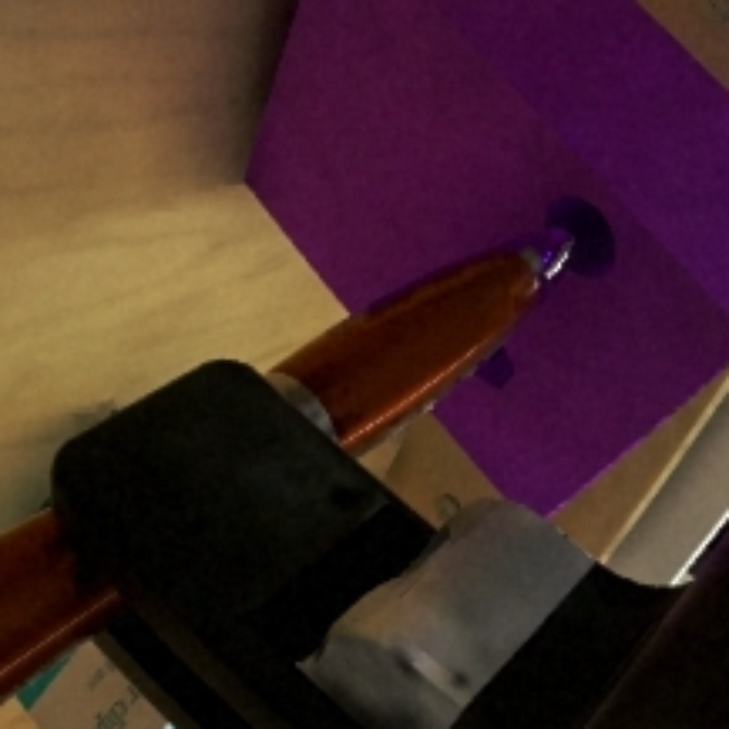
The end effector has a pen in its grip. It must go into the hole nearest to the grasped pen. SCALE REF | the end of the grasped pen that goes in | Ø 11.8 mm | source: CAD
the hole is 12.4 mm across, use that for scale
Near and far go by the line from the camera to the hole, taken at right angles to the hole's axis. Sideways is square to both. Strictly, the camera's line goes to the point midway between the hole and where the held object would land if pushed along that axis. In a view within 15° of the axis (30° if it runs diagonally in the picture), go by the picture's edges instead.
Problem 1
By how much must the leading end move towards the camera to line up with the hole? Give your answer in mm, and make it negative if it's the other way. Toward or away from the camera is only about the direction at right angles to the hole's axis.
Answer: 1

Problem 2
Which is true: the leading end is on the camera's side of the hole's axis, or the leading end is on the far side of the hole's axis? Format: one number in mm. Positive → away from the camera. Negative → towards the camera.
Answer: 1

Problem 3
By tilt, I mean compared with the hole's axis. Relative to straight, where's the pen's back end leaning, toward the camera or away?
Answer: It's leaning toward the camera.

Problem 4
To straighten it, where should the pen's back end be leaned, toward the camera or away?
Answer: It should be leaned away from the camera.
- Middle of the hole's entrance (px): [579, 237]
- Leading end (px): [566, 242]
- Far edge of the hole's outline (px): [554, 253]
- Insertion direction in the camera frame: [0.66, -0.35, 0.66]
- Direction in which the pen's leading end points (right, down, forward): [0.55, -0.28, 0.78]
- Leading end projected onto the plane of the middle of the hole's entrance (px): [575, 236]
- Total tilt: 10°
